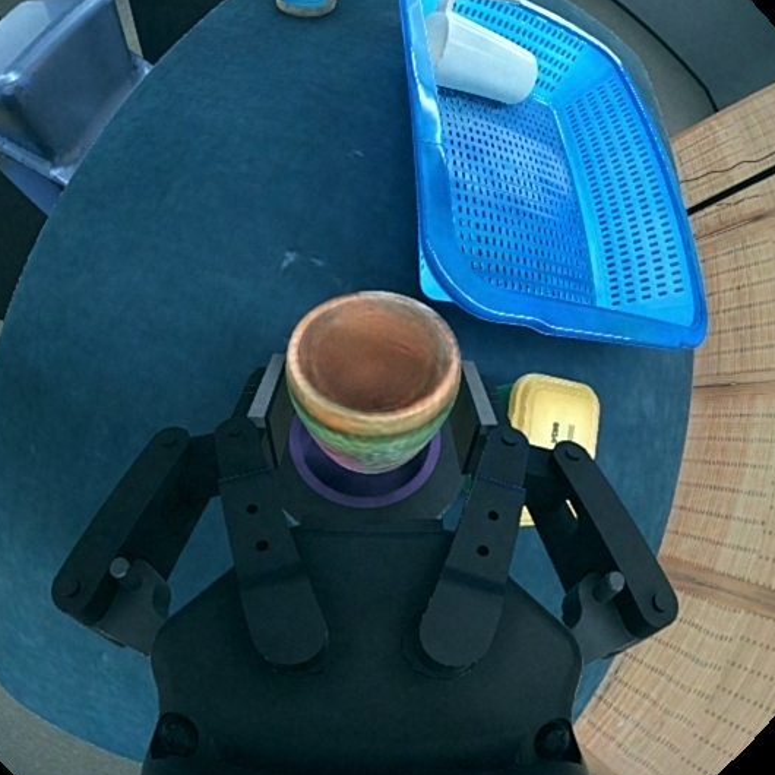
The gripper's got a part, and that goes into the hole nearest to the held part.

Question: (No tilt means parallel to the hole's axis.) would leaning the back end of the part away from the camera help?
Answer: no
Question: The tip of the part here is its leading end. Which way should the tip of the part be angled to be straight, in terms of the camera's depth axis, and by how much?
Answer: Away from the camera, 2°
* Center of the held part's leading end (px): x=370, y=427
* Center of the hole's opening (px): x=365, y=433
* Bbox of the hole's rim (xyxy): [299, 379, 430, 497]
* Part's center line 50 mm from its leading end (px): x=374, y=350
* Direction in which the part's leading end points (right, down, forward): [-0.01, 0.62, 0.78]
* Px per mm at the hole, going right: 2.2
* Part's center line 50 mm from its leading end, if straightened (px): x=375, y=354
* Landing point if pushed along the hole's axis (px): x=370, y=434
